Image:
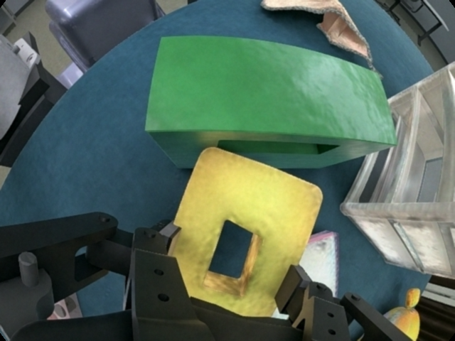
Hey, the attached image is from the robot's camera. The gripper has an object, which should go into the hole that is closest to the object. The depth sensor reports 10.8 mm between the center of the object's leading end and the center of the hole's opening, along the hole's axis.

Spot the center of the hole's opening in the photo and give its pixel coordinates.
(279, 148)

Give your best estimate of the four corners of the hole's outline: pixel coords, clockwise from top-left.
(218, 139), (341, 145), (318, 154), (215, 152)

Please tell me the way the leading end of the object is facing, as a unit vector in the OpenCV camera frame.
[0.33, -0.94, 0.09]

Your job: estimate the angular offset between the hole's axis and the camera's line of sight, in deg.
76 degrees

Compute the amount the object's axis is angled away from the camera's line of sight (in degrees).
80 degrees

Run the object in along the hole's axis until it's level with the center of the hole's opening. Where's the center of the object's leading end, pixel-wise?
(262, 148)

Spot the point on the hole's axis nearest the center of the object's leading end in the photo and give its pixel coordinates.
(280, 166)

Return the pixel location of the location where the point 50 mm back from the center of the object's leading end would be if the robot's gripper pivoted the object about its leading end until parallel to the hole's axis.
(264, 255)

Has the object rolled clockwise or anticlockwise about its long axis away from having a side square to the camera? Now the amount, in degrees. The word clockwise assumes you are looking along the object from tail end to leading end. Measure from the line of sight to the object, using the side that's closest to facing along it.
clockwise, 9 degrees

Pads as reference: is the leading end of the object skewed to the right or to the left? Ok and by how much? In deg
left, 1 degree

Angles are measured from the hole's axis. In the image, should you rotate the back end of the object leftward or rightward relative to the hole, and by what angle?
Rightward, 20°

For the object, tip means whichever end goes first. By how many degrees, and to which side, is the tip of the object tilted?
20° to the right

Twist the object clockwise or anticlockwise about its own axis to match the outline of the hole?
clockwise

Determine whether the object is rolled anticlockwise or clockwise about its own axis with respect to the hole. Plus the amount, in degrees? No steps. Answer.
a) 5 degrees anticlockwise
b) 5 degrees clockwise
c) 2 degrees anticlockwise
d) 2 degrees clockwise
a

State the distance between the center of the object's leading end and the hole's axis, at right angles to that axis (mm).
10 mm
